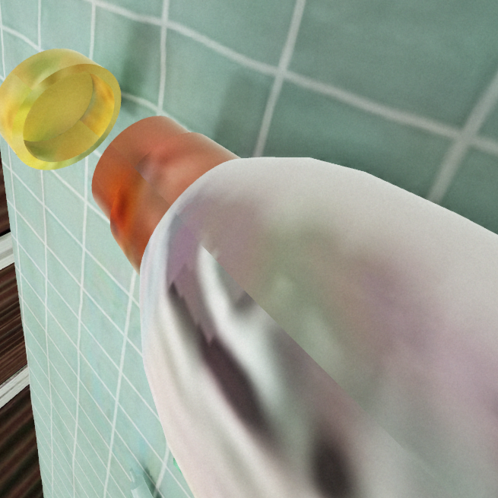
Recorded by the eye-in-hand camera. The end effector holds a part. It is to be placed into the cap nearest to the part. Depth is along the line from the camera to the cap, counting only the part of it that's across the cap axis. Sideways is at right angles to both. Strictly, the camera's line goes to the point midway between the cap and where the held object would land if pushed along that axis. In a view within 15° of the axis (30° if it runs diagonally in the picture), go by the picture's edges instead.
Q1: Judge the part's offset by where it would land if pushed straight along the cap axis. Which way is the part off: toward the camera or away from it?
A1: Away from the camera, 2 mm.
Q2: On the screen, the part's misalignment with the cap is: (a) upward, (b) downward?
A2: (a) upward
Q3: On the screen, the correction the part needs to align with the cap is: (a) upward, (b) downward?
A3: (b) downward
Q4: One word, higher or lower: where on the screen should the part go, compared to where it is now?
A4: lower
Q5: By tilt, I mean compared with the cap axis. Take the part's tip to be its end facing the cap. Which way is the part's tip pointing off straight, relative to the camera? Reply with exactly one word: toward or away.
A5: away
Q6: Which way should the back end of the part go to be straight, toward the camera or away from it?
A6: Away from the camera, by 8.7°.
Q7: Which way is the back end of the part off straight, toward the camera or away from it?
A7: Toward the camera, by 8.7°.
